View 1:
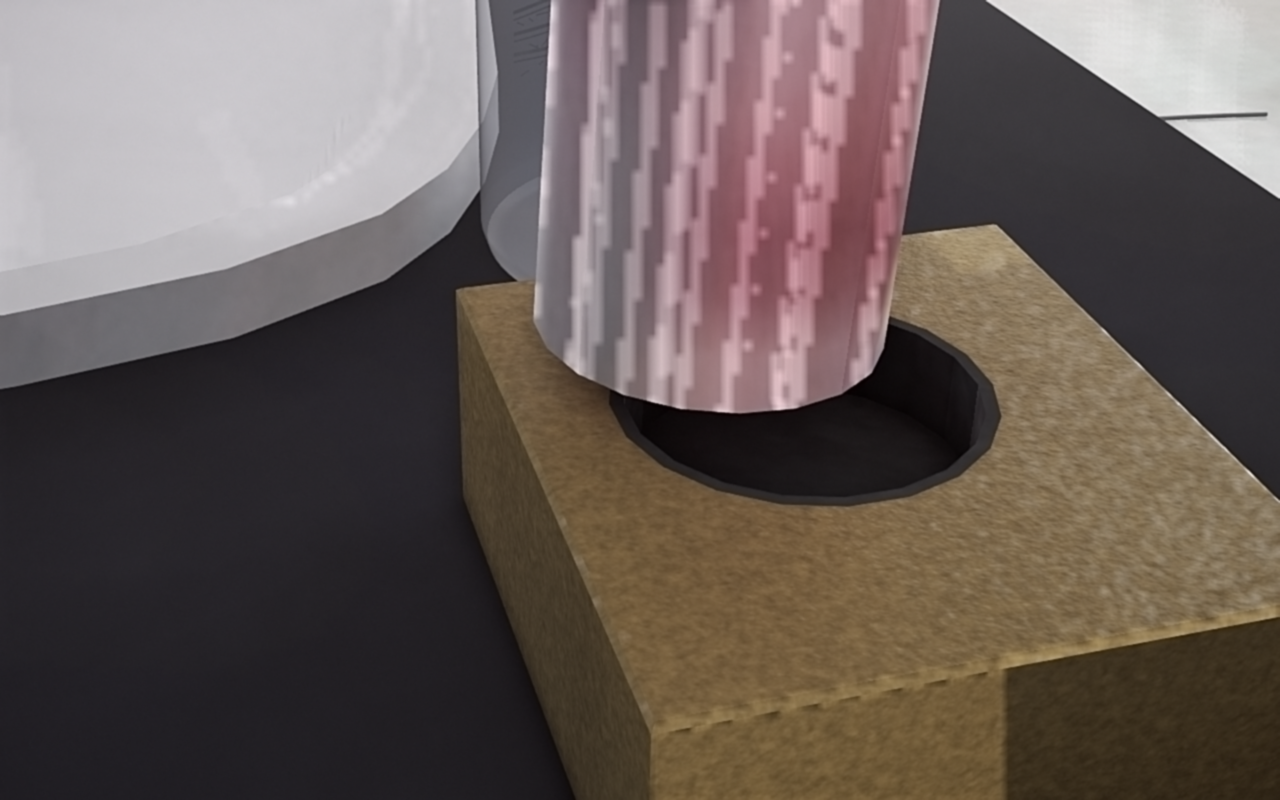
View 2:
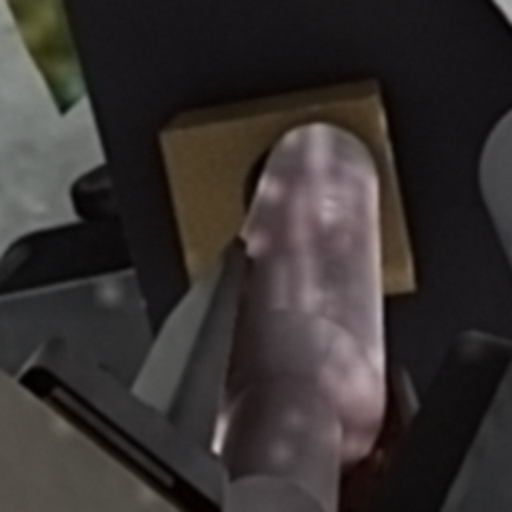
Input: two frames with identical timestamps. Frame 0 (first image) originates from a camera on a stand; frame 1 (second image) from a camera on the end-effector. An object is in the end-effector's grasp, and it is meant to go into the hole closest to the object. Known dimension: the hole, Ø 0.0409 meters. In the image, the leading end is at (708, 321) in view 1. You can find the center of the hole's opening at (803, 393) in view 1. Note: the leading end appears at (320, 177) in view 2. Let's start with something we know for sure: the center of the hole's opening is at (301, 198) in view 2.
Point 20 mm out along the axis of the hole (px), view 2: (295, 219)
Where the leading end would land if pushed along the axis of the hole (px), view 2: (321, 172)
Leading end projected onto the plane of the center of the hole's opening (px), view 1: (706, 361)
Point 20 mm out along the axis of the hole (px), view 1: (816, 237)
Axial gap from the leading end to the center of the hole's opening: 5 mm
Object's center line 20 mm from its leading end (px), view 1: (725, 162)
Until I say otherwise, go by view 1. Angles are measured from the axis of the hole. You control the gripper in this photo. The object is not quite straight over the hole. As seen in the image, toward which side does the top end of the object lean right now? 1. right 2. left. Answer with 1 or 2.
1
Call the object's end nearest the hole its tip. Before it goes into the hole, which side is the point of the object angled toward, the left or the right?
It's angled toward the left.
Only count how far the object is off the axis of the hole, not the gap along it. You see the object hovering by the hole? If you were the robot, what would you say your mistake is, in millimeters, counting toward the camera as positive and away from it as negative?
-6 mm
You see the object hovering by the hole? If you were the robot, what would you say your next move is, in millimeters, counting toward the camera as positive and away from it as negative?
+6 mm
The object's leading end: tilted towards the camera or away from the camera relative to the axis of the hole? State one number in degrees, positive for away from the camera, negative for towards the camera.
-1
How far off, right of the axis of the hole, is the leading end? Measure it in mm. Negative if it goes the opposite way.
-11
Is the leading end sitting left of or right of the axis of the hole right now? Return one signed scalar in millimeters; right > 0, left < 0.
-11
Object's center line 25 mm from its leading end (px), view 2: (315, 208)
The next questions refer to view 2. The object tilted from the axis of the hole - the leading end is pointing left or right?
Left
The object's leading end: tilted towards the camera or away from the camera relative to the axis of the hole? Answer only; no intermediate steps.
Towards
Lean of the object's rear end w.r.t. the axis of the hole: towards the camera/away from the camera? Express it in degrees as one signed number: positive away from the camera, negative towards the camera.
3
